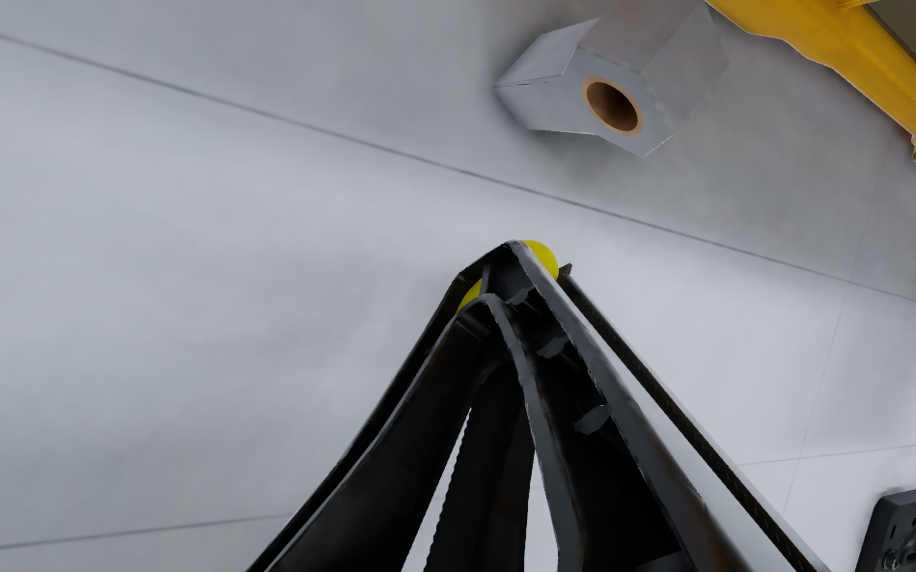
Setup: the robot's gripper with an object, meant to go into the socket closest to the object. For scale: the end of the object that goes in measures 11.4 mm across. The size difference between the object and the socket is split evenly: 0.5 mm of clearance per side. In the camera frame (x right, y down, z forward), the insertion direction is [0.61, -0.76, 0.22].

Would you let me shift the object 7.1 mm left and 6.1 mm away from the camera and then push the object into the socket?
Yes. It's already straight, so go ahead.

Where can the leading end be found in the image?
[546, 247]

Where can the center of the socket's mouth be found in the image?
[611, 107]

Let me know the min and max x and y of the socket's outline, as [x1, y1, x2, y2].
[586, 82, 637, 131]

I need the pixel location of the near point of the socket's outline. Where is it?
[622, 93]

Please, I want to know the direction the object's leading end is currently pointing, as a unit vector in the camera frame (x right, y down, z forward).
[0.60, -0.77, 0.19]

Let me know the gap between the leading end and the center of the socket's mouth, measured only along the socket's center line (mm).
31.7 mm

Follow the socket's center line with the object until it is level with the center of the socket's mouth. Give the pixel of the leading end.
[650, 118]
